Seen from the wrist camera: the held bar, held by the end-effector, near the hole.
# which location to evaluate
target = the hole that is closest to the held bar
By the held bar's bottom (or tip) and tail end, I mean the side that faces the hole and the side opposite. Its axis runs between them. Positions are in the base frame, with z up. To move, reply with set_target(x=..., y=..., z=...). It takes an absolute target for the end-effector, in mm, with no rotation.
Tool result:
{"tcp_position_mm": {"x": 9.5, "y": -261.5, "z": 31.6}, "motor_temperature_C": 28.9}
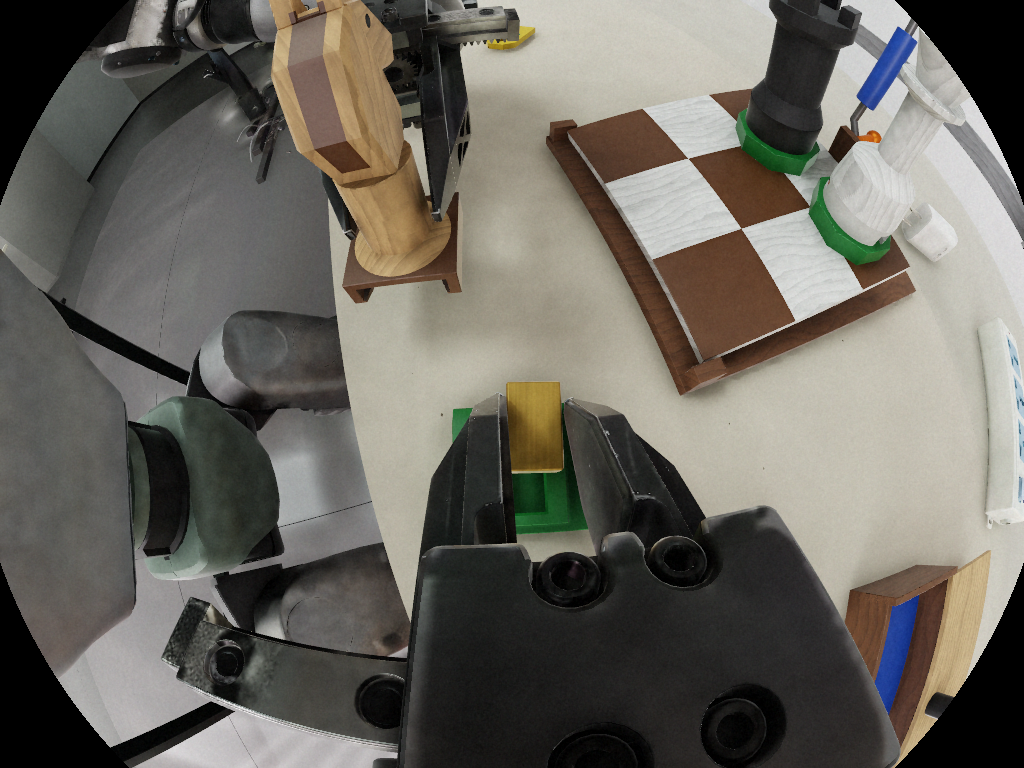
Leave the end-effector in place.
set_target(x=9.5, y=-261.5, z=31.6)
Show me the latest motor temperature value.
28.9 C
